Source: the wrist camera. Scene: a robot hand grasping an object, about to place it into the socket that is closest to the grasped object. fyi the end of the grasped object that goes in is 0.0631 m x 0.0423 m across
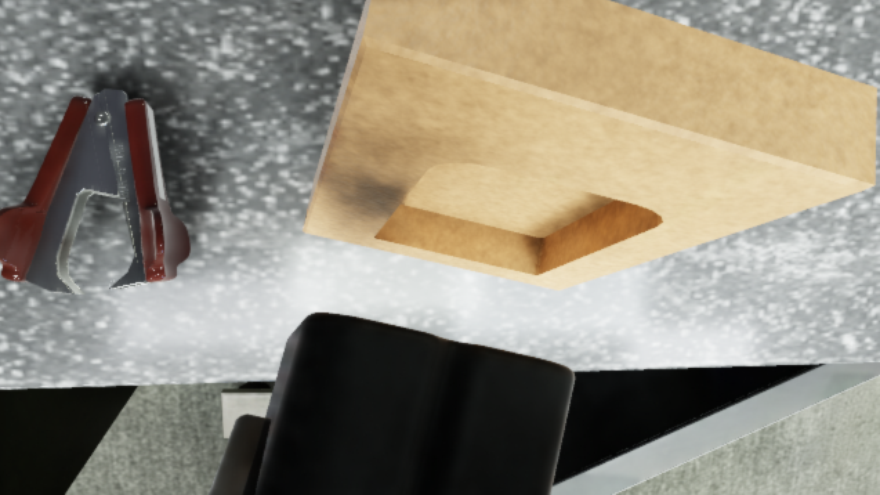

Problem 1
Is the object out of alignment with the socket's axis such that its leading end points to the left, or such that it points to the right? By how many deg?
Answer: Right, 1.5°
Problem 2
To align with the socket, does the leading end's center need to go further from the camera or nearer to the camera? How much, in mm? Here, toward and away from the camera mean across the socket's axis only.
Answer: Further, 12.7 mm
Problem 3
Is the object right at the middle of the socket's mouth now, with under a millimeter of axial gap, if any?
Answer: No
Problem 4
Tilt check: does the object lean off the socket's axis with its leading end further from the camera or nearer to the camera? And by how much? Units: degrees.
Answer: Nearer, 0.7°
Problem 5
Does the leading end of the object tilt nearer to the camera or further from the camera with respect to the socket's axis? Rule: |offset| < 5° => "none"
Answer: none
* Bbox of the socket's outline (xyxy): [373, 153, 682, 275]
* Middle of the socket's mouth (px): (500, 229)
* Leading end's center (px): (411, 346)
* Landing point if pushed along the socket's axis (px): (437, 200)
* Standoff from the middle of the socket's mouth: 28.5 mm
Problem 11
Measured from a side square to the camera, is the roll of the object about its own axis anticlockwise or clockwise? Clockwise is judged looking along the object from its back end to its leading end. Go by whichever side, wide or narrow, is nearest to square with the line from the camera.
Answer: Clockwise
